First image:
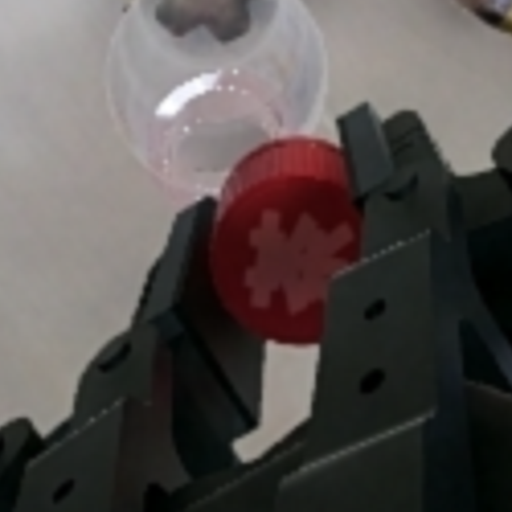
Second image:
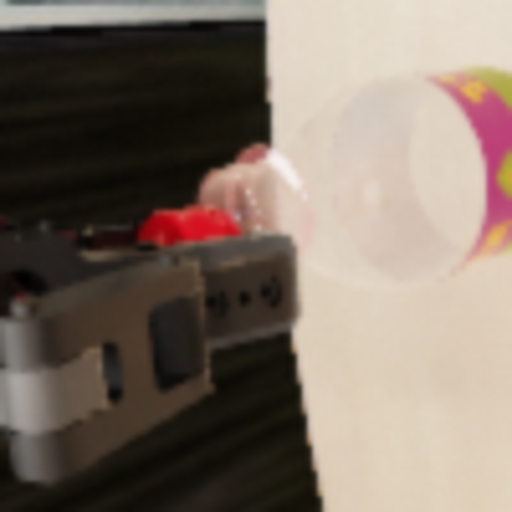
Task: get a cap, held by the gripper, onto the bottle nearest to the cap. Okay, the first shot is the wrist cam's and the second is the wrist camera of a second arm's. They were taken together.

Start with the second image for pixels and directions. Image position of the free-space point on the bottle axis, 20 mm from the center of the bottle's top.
(171, 235)

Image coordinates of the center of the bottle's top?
(227, 220)

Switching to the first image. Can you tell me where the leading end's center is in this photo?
(299, 216)

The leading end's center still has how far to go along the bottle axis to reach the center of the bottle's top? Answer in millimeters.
14.0 mm

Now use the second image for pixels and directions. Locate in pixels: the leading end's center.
(216, 270)

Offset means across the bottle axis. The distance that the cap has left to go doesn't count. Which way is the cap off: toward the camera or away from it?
Toward the camera, 7.0 mm.

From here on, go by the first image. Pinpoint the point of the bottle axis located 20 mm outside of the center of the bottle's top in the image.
(231, 223)

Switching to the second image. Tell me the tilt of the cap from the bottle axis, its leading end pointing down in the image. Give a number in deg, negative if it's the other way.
5

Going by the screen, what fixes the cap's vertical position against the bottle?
Bring it higher

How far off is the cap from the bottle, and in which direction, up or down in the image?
10.4 mm down

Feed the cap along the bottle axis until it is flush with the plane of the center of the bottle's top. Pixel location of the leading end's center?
(255, 258)

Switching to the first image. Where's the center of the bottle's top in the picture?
(226, 174)

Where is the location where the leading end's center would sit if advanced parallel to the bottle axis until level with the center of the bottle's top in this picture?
(290, 182)

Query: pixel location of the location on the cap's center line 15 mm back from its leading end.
(299, 260)

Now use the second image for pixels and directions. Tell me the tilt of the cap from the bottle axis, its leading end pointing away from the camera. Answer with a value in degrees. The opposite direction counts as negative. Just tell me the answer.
-5

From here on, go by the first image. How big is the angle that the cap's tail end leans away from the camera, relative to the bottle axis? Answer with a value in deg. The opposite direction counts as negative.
-1

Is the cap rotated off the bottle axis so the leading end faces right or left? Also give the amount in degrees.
right, 7 deg

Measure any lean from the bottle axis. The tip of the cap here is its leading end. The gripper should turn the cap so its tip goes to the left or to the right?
So the tip goes to the left.
